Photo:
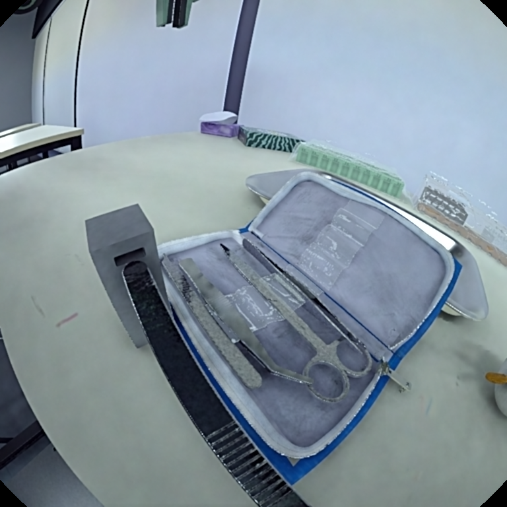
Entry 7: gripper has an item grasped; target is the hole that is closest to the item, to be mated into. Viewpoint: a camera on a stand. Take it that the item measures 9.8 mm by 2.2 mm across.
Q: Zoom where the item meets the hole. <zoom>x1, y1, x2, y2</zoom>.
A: <zoom>60, 220, 180, 340</zoom>
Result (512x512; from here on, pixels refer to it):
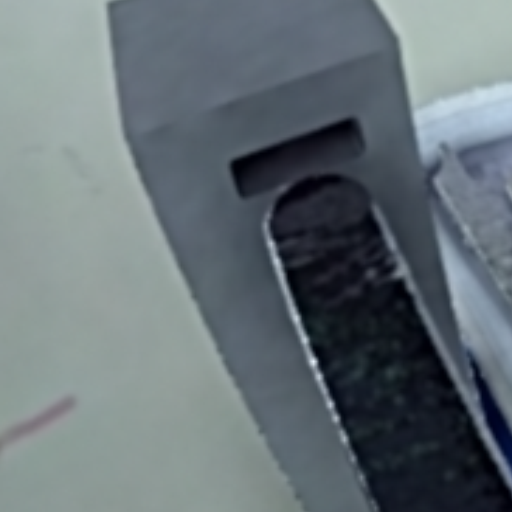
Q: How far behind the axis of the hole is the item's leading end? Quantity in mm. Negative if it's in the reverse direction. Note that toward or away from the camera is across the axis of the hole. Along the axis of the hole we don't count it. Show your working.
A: Leading end at [306, 184], hole at [298, 158]
Gap along the axis ≈ 0.7 mm
Pushed straight in, it lands at [304, 180]
Its miss has a component of 22.5 px away from the viewer
Scale that way ≈ 9.39 px/mm
Offset = 22.5 / 9.39 = 2.4 mm
Answer: 2.4
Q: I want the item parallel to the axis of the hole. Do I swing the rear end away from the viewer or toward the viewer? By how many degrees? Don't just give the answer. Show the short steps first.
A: If it were straight, the item would be seen about 38° from end-on
It's seen about 42° from end-on
Its rear end leans 42 - 38 = 4° away from the viewer, so its leading end points toward the viewer
Answer: 4° toward
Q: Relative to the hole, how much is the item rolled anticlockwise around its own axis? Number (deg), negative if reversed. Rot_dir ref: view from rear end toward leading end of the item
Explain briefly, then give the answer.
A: Across its leading end, its midline runs from [269, 199] to [342, 170]
Matched to the hole, that would run from [269, 198] to [343, 171]
So it's rolled about 2° anticlockwise
Answer: 2
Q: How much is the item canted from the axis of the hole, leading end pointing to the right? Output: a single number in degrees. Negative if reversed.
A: 2
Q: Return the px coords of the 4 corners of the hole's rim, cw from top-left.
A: [226, 161], [358, 113], [368, 154], [240, 202]
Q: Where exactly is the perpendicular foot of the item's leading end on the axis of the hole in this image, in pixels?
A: [300, 162]
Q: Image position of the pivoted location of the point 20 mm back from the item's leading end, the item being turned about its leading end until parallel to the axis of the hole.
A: [379, 345]
